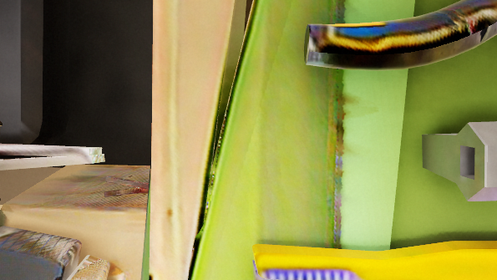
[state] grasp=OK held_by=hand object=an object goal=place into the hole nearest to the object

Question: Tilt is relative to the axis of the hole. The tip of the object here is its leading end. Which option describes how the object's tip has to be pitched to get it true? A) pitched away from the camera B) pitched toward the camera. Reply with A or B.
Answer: A
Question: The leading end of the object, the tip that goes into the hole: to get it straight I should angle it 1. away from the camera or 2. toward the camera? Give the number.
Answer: 1
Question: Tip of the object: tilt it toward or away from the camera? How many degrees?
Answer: Away, 20°
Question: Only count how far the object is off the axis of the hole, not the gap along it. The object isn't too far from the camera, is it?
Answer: No, it isn't.
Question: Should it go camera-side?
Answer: No.
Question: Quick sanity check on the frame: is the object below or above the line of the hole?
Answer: Above
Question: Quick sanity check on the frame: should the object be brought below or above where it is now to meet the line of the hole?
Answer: Below
